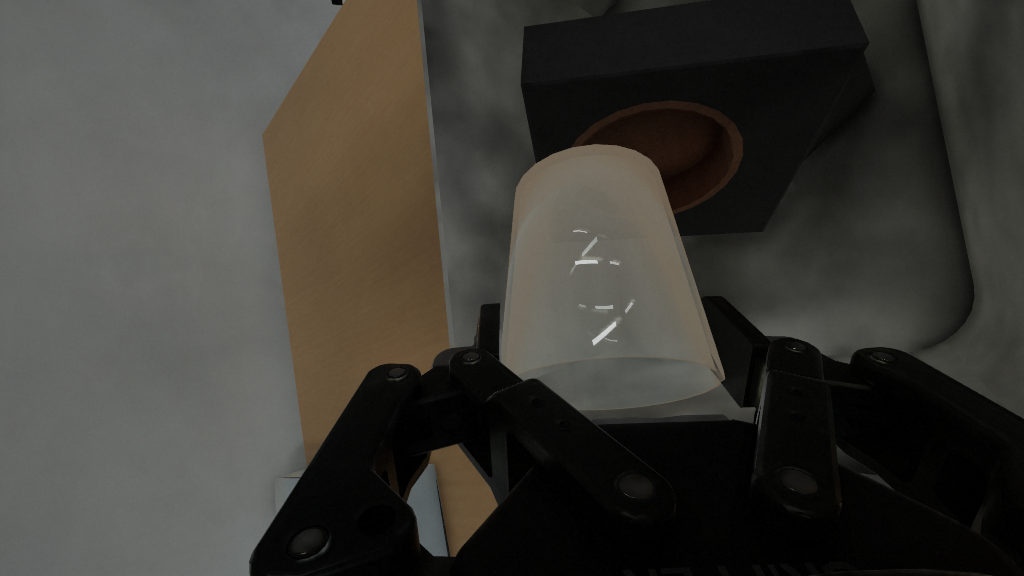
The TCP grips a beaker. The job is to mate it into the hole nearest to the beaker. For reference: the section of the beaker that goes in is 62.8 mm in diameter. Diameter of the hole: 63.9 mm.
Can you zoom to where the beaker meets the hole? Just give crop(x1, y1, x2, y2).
crop(410, 80, 880, 550)
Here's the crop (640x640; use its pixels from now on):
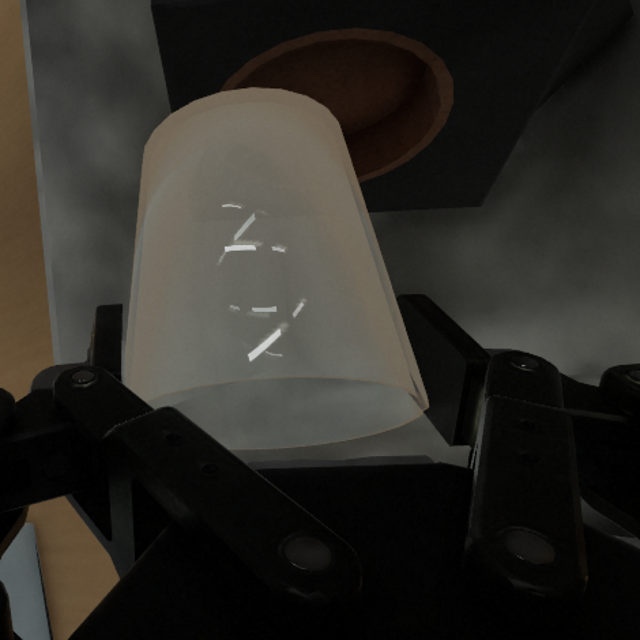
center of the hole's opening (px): (324, 123)
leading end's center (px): (240, 158)
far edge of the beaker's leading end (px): (249, 211)
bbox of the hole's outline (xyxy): [218, 38, 441, 185]
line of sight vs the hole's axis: 50°
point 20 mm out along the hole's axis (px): (330, 177)
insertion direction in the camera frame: [0.05, -0.90, 0.44]
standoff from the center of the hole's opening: 10.7 mm
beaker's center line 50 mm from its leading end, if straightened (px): (244, 308)
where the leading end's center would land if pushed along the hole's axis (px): (239, 131)
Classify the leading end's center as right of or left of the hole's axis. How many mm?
left, 25.5 mm
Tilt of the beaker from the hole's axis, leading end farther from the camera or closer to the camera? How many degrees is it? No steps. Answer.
closer, 1°
